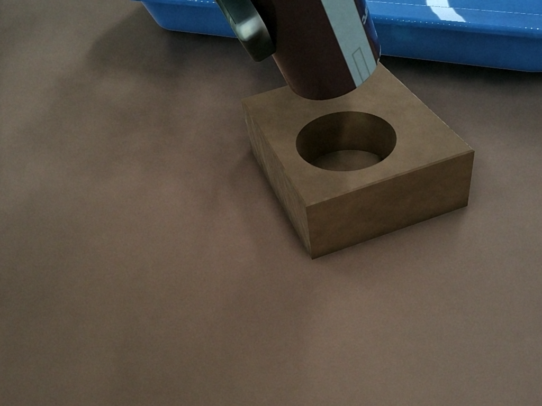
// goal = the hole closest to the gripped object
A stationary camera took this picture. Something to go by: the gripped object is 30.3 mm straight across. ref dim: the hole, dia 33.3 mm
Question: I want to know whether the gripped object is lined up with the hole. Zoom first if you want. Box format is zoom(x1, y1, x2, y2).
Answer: zoom(190, 0, 430, 240)
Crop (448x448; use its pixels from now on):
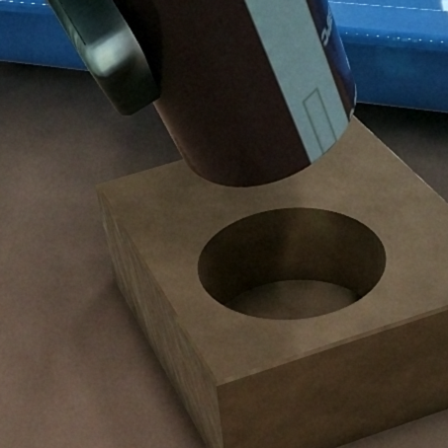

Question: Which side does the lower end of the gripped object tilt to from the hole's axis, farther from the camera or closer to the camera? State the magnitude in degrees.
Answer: Farther, 14°

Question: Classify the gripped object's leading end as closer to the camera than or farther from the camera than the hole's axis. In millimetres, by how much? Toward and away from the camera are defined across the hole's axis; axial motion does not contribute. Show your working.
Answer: Lower end at [267, 119], hole at [290, 260]
Gap along the axis ≈ 26.4 mm
Pushed straight in, it lands at [275, 249]
Its miss has a component of 11.6 px farther from the camera
Scale that way ≈ 3.29 px/mm
Offset = 11.6 / 3.29 = 3.5 mm
Answer: Farther, 3.5 mm

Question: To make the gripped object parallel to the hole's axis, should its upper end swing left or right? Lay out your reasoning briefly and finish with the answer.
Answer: Lower end at [267, 119]
20 mm back along its center line: [227, 26]
If it were straight, that would be at [259, 2]
The difference has a component of 33.7 px left
At about 6.64 px/mm, that's 33.7 / 6.64 = 5.1 mm
Its upper end leans asin(5.1 / 20) = 15° that way, so its lower end points right
Answer: Right

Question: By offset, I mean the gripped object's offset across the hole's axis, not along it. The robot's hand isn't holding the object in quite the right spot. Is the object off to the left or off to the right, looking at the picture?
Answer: It's off to the left.

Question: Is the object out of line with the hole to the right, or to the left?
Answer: left
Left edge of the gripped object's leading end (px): [181, 144]
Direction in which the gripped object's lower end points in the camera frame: [0.38, 0.52, 0.76]
